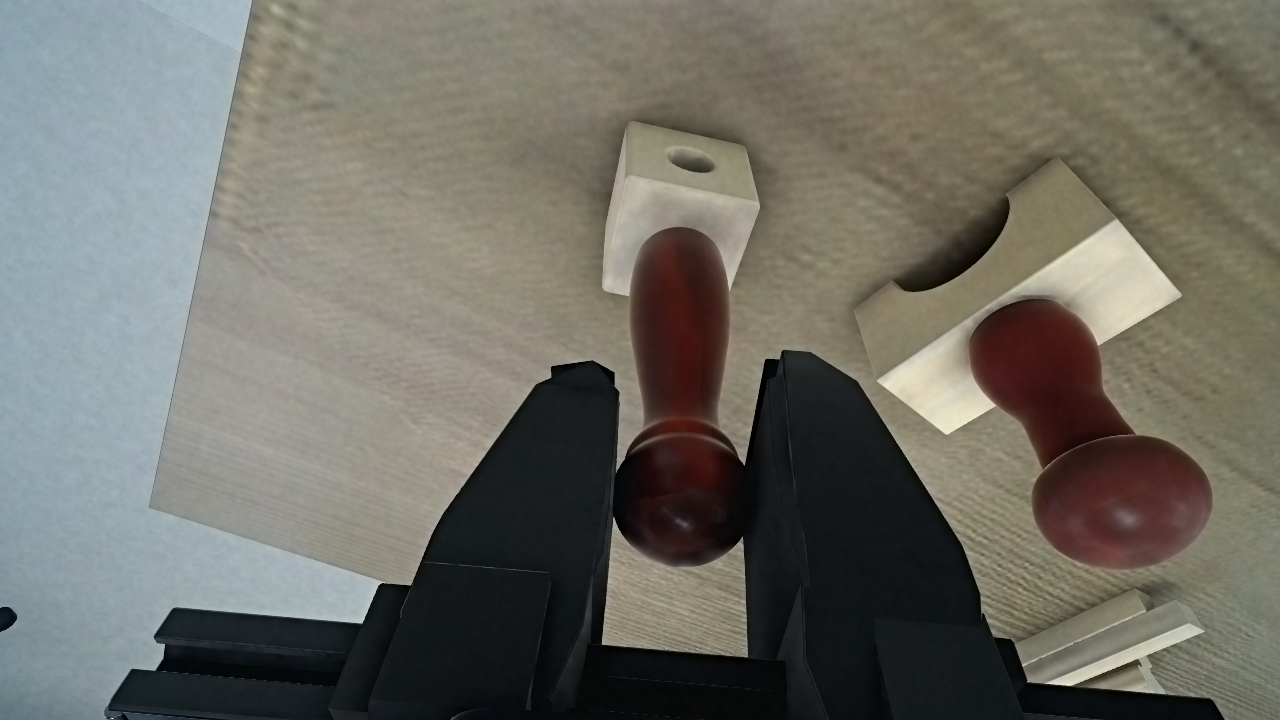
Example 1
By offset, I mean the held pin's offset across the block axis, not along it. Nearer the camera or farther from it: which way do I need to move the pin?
Farther from it.

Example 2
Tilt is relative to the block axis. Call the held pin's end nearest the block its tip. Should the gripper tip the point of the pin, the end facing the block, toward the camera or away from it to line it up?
Toward the camera
